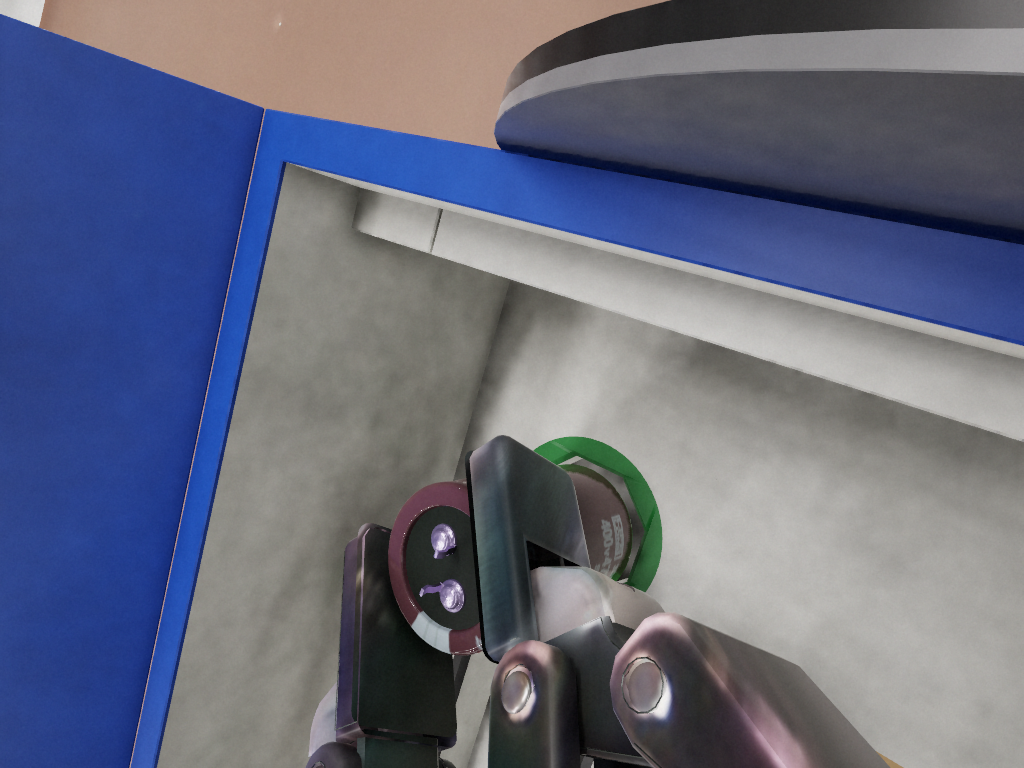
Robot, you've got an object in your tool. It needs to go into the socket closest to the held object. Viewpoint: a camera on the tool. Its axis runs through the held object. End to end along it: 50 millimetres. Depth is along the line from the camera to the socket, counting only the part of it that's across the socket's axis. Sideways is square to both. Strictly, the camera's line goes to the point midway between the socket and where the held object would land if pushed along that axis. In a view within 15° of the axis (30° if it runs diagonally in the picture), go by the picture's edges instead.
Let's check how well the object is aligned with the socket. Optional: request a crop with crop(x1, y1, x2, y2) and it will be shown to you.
crop(430, 300, 800, 670)
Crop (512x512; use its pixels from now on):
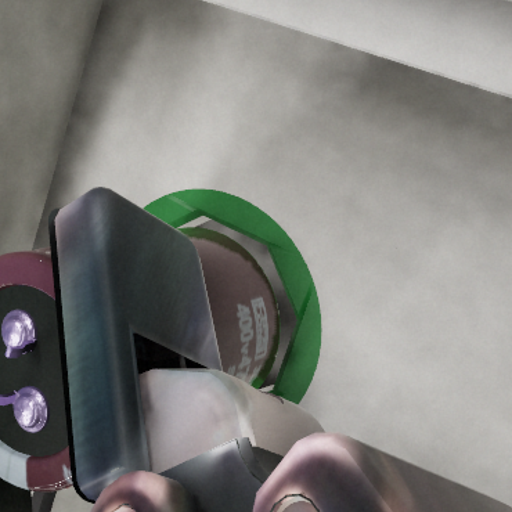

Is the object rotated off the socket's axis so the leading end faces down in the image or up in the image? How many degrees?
1 degree down

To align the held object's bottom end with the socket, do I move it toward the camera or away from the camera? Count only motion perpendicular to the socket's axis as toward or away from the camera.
Away

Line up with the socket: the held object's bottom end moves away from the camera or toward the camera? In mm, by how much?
2.6 mm away

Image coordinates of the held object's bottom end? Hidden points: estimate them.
(201, 316)

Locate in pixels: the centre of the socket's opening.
(202, 313)

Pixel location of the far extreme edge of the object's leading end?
(133, 339)

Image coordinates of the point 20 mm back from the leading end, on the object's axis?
(135, 336)

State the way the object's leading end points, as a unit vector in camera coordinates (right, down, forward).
[0.58, 0.03, 0.81]

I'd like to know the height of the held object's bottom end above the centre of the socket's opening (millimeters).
4.9

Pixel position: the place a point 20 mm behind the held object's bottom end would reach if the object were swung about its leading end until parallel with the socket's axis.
(136, 338)

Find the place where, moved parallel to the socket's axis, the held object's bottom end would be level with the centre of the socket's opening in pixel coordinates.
(215, 311)

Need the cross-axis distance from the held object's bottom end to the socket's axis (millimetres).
2.6
